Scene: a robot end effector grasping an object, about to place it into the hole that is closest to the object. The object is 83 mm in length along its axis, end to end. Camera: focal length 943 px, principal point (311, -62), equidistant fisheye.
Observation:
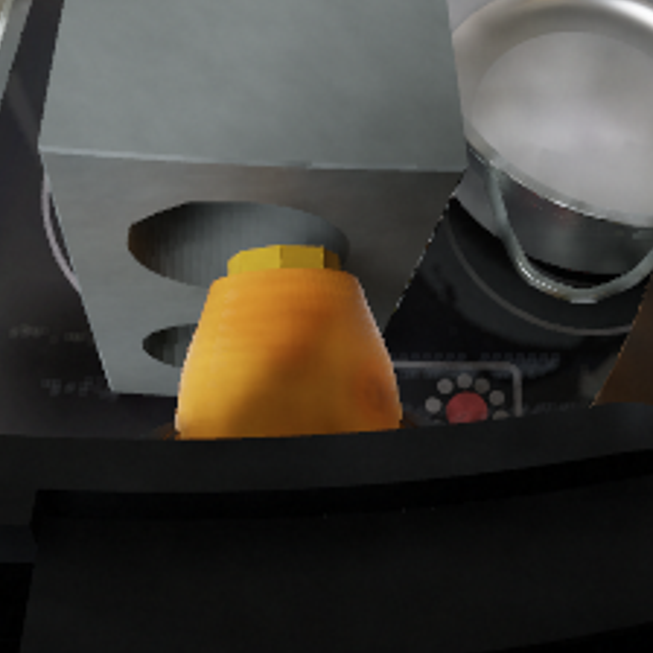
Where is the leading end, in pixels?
(283, 258)
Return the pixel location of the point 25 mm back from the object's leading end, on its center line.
(287, 402)
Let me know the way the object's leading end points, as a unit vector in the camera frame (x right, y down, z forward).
[-0.04, -0.83, 0.56]
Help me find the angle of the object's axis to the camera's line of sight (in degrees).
75 degrees
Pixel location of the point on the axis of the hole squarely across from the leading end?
(236, 259)
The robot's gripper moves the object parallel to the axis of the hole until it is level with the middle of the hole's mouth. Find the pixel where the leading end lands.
(283, 249)
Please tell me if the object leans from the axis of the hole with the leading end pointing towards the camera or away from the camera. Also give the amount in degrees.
towards, 8 degrees
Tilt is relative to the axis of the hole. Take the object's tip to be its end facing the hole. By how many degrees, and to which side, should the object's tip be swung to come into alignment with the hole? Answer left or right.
2 degrees, right
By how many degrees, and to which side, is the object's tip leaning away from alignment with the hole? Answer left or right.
2 degrees, left
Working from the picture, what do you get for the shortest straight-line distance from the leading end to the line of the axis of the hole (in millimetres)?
8.0 mm
